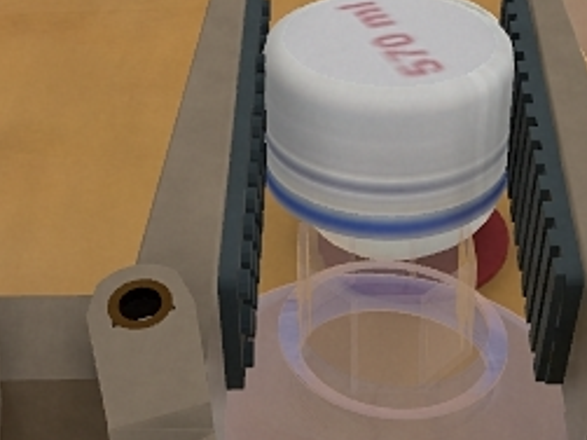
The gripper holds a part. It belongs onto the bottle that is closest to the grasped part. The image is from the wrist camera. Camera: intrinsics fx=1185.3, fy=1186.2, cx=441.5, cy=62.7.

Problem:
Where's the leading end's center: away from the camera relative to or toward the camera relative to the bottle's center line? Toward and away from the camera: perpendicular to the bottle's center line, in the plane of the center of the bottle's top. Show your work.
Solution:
Leading end at x=386, y=171, bottle at x=385, y=243
Gap along the axis ≈ 16.6 mm
Pushed straight on, it lands at x=385, y=264
Its miss has a component of 21.2 px toward the camera
Scale that way ≈ 4.27 px/mm
Offset = 21.2 / 4.27 = 5.0 mm
Answer: Toward

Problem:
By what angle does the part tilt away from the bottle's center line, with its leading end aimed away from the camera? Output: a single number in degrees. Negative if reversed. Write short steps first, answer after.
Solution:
Leading end at x=386, y=171
20 mm back along its center line: x=390, y=42
If it were straight, that would be at x=388, y=45
The difference has a component of 3.3 px away from the camera
At about 3.64 px/mm, that's 3.3 / 3.64 = 0.9 mm
Its back end leans asin(0.9 / 20) = 3° that way, so its leading end points toward the camera
Answer: -3

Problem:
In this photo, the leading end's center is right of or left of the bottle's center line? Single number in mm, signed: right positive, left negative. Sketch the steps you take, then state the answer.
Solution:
Leading end at x=386, y=171, bottle at x=385, y=243
Gap along the axis ≈ 16.6 mm
Pushed straight on, it lands at x=385, y=264
Its miss has a component of 0.4 px right
Scale that way ≈ 6.74 px/mm
Offset = 0.4 / 6.74 = 0.1 mm
Answer: +0.1
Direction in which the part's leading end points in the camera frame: [-0.04, 0.89, 0.45]
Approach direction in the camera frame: [-0.03, 0.87, 0.49]
